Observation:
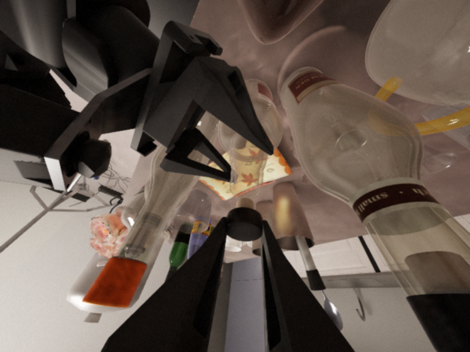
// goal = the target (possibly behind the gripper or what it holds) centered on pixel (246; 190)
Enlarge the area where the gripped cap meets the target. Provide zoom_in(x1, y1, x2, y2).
zoom_in(190, 160, 290, 260)
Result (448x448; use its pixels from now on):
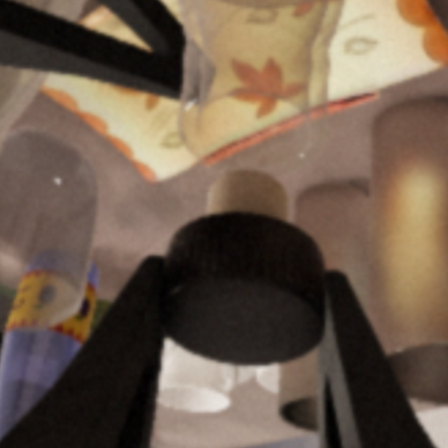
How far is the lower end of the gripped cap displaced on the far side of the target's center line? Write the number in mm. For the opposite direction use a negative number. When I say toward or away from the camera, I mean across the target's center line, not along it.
7
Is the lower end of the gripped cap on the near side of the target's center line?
no
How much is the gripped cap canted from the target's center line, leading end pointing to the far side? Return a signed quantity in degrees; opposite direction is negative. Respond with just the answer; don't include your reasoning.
6
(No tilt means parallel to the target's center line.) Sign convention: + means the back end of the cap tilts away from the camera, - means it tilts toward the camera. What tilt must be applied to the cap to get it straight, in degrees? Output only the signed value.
+6
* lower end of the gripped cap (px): [248, 193]
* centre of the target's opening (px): [252, 134]
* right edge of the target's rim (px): [311, 138]
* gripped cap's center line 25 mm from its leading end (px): [241, 313]
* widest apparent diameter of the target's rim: 117 px
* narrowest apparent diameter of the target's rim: 73 px
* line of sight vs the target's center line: 51°
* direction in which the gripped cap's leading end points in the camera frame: [0.10, -0.63, 0.77]
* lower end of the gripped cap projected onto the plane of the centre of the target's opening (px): [250, 155]
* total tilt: 6°
